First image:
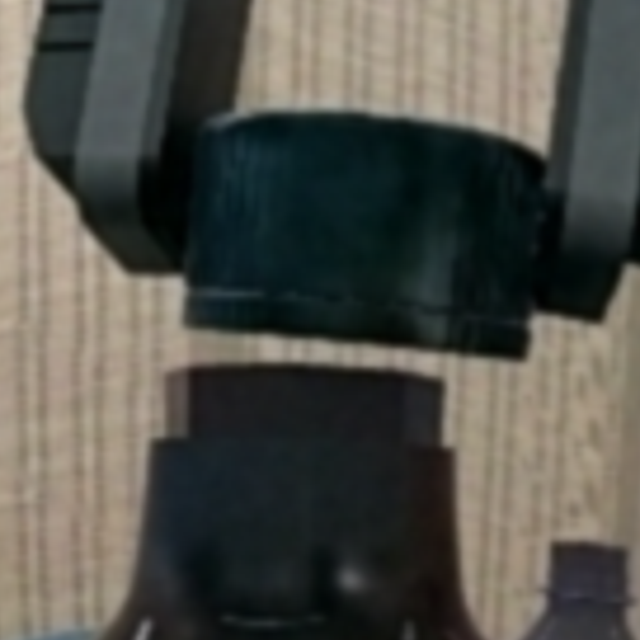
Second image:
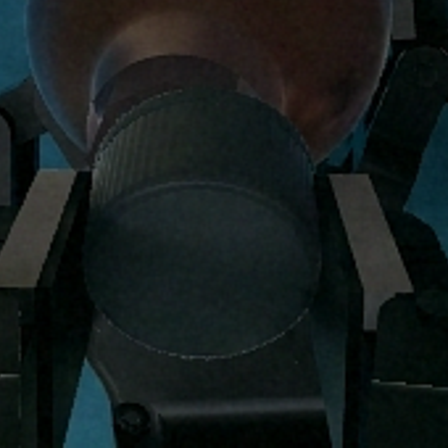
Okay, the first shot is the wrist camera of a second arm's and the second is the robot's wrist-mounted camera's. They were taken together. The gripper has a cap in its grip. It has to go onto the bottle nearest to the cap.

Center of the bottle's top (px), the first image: (305, 372)
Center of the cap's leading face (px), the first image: (354, 340)
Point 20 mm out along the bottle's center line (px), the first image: (313, 160)
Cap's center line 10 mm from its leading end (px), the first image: (365, 231)
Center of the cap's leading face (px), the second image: (204, 178)
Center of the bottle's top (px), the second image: (175, 161)
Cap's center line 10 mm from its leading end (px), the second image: (202, 226)
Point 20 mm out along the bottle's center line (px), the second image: (157, 244)
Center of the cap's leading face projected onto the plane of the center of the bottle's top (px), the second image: (206, 167)
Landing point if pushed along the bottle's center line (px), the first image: (353, 373)
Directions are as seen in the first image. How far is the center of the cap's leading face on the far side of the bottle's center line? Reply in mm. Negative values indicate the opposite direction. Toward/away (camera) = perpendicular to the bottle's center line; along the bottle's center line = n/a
-1.2
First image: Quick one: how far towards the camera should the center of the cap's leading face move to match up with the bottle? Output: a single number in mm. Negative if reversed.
-1.2
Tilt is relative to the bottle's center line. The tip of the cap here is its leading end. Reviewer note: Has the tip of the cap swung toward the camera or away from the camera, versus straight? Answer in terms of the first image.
The tip has swung 7° away from the camera.
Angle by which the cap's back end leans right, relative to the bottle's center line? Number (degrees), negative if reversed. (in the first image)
3
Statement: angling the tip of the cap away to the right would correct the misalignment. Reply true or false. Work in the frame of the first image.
true
